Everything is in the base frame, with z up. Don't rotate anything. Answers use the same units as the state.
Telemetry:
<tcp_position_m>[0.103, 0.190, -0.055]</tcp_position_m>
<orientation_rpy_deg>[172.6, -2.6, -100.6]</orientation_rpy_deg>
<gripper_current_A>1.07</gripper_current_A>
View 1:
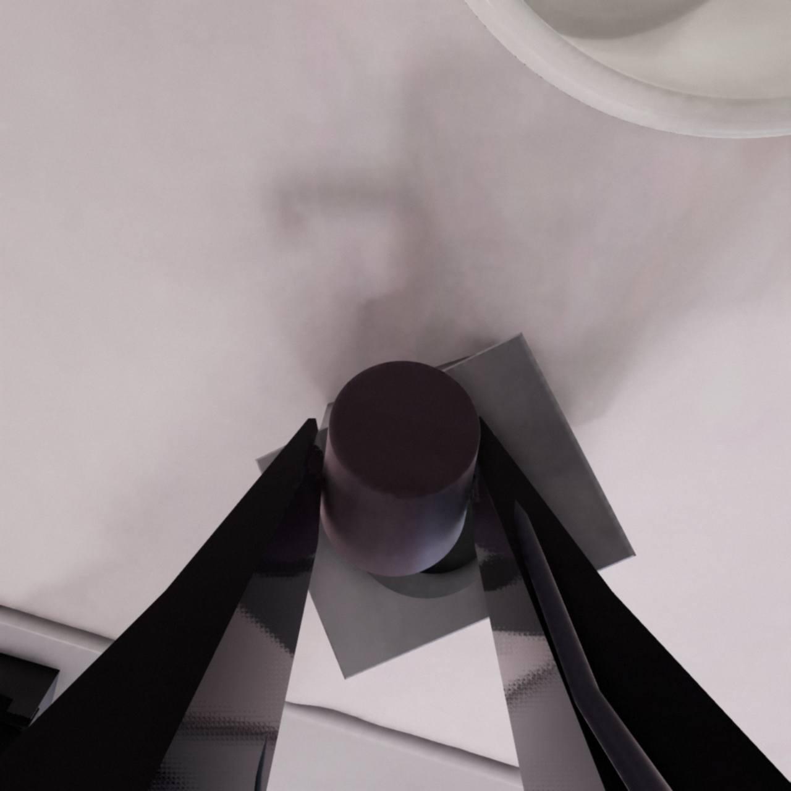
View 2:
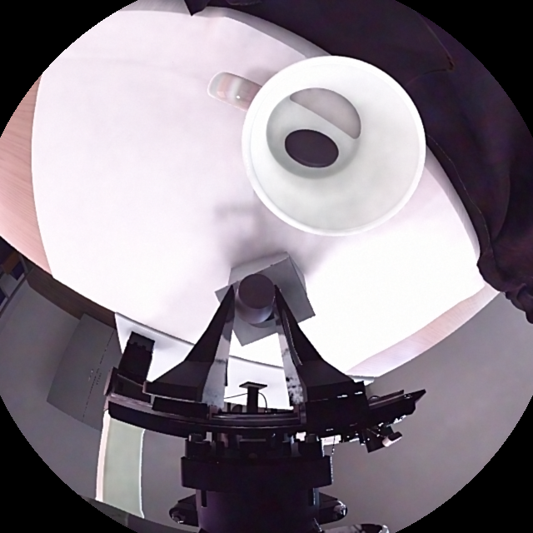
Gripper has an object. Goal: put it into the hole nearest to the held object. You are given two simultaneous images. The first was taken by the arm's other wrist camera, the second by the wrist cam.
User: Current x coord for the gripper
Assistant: 0.103

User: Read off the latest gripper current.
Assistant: 1.07 A
